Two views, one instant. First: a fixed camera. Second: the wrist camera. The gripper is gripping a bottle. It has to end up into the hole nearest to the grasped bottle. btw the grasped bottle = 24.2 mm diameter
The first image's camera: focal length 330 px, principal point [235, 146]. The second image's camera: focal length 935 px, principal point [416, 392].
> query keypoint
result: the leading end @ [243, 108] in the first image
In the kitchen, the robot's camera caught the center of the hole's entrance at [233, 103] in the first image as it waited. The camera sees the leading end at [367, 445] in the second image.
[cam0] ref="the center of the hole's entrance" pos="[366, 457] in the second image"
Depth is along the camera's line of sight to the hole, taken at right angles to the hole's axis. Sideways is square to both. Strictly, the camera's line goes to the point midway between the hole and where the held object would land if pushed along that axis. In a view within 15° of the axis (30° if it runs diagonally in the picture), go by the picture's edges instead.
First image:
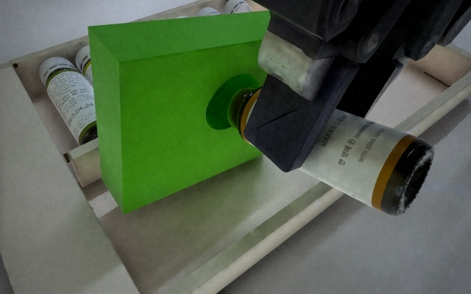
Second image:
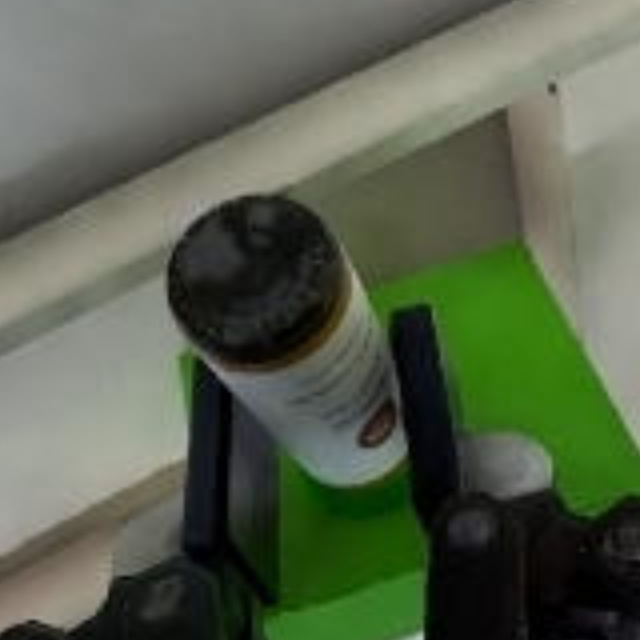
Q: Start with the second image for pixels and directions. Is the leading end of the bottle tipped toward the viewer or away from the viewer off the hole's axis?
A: Away

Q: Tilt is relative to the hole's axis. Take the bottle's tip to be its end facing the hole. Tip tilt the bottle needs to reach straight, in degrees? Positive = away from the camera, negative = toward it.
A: -16°

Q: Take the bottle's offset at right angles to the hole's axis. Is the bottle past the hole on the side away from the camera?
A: No

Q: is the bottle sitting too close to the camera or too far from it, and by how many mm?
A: too close to the camera, 3 mm
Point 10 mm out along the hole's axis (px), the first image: [247, 116]
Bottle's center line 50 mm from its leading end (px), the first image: [352, 155]
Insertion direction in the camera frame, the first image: [-0.61, -0.62, 0.49]
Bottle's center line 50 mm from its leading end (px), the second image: [292, 334]
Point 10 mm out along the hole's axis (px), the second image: [354, 428]
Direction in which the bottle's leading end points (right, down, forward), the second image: [0.17, 0.38, 0.91]
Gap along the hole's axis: 7 mm
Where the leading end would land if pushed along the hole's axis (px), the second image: [375, 466]
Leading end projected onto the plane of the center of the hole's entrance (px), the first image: [232, 98]
